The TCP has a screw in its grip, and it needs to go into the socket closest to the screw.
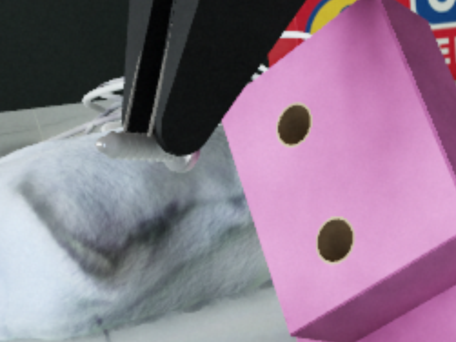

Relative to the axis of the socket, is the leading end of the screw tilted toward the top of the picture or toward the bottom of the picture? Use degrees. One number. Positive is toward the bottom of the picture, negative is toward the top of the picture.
-11

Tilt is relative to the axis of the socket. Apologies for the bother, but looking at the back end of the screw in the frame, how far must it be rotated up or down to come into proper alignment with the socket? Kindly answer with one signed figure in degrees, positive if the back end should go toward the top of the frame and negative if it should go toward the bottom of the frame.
+11°
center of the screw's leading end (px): [188, 149]
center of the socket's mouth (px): [334, 240]
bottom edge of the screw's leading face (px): [185, 172]
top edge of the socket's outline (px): [341, 219]
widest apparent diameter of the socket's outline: 44 px
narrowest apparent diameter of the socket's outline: 34 px
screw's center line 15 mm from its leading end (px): [98, 144]
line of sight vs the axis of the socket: 38°
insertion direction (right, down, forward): [0.61, 0.16, 0.78]
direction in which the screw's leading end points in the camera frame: [0.62, -0.03, 0.78]
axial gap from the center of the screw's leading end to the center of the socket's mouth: 34.5 mm
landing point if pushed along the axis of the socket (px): [342, 201]
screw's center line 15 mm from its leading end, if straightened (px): [100, 119]
